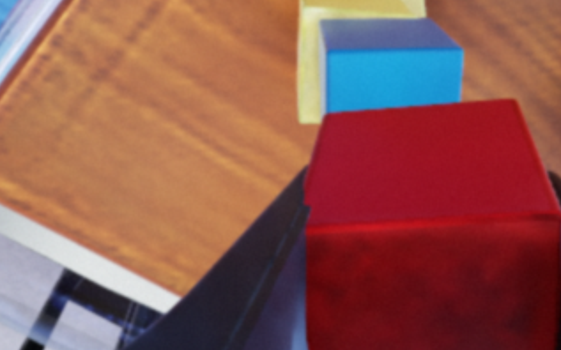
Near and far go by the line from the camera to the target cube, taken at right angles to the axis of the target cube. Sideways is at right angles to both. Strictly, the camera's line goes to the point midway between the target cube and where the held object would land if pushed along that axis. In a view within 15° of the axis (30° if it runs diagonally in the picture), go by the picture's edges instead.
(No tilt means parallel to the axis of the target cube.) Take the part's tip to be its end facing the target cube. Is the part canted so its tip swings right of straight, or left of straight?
Right
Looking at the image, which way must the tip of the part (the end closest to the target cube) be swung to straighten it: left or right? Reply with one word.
left
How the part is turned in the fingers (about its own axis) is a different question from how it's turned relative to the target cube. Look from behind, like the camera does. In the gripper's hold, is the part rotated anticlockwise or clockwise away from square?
It's rotated anticlockwise by 7 degrees.
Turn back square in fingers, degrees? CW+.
+7°
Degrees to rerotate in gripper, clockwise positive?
+7°
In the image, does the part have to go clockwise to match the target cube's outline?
Yes.
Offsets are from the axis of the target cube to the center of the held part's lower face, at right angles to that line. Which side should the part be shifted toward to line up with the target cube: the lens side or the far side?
the far side
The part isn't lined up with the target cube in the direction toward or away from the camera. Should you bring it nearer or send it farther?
Farther
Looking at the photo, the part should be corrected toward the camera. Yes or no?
No
